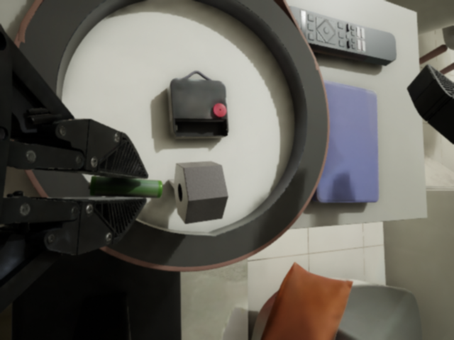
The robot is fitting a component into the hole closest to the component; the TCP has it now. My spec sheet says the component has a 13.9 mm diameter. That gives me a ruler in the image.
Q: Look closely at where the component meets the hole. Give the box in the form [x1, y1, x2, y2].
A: [70, 140, 190, 260]
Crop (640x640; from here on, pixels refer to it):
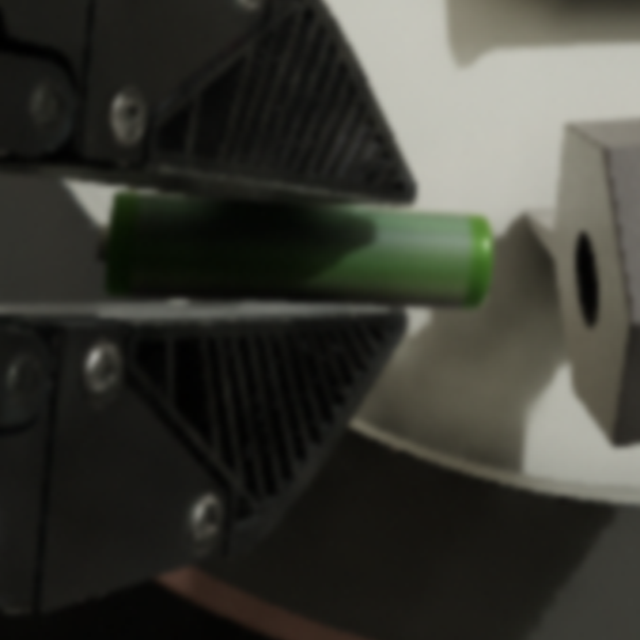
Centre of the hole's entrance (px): [586, 279]
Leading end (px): [484, 262]
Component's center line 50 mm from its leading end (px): [100, 242]
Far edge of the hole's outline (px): [576, 280]
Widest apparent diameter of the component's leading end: 96 px
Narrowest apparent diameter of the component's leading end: 21 px
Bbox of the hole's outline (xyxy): [575, 230, 598, 328]
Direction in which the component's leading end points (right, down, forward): [0.90, 0.09, 0.44]
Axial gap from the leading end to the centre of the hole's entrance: 14.7 mm
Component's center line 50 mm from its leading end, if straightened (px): [101, 299]
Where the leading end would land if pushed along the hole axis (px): [584, 253]
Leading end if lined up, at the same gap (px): [486, 289]
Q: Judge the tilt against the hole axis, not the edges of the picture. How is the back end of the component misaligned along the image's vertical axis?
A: Tilted up
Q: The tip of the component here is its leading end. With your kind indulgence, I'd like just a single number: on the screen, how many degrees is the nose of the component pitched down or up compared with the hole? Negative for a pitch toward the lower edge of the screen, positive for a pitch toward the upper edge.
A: -8°
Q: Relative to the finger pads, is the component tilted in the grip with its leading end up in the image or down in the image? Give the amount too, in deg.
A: 0°
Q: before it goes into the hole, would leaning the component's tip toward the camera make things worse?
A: no
